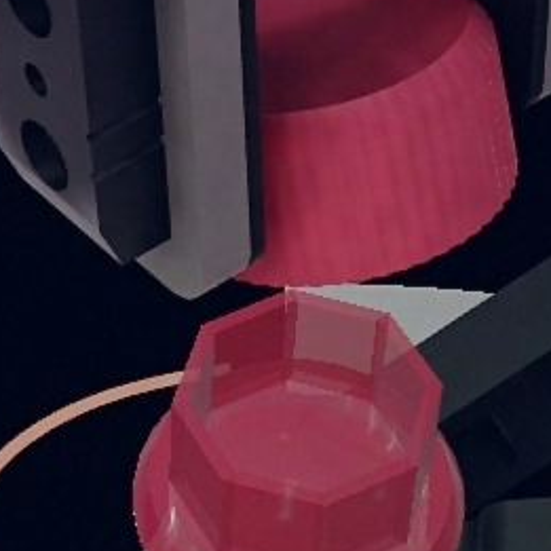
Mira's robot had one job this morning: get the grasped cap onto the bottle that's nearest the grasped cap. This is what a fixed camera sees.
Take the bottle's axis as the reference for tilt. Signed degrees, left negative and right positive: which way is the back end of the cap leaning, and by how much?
-15°

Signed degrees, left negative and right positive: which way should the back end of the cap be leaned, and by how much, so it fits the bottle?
+15°

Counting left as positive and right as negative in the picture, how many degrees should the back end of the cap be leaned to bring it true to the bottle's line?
-15°

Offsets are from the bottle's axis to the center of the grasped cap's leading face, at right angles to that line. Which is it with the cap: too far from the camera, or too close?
Too far from the camera, 6.1 mm.

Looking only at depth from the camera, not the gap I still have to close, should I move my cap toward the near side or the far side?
Toward the near side.

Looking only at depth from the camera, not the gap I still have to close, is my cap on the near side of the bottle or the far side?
It's on the far side.

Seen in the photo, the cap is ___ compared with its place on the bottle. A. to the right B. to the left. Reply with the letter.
A

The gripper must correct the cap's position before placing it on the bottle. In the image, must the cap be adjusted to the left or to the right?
To the left

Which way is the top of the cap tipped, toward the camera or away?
away
